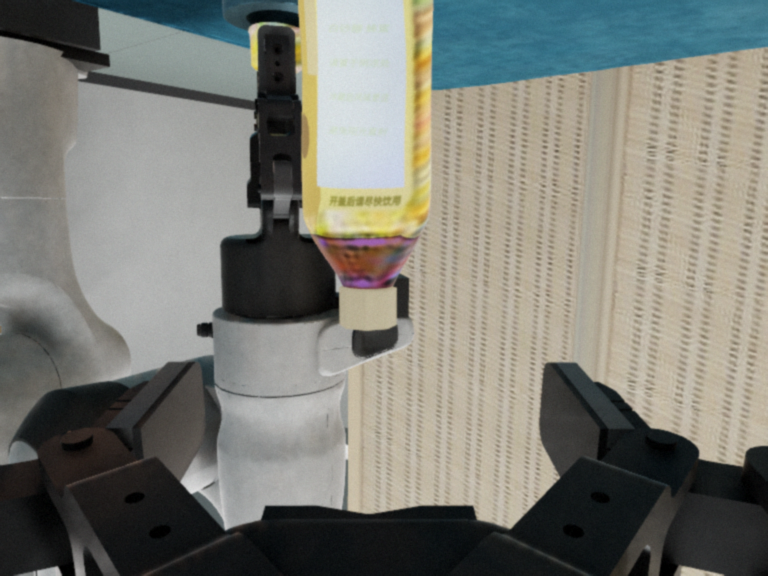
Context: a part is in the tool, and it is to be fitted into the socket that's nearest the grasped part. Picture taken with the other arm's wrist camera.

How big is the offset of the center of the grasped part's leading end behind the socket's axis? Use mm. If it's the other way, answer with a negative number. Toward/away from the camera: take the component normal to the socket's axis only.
7.7

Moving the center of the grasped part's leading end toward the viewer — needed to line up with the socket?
Yes

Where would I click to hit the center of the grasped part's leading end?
(276, 30)

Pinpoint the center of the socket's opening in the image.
(278, 20)

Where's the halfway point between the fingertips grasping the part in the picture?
(274, 47)

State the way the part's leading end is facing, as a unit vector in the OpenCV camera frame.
[-0.01, -0.99, -0.14]

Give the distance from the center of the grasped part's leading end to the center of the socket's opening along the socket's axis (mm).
3.8 mm

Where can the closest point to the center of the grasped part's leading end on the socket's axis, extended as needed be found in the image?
(278, 26)

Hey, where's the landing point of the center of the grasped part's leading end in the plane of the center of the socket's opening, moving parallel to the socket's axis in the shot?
(276, 24)
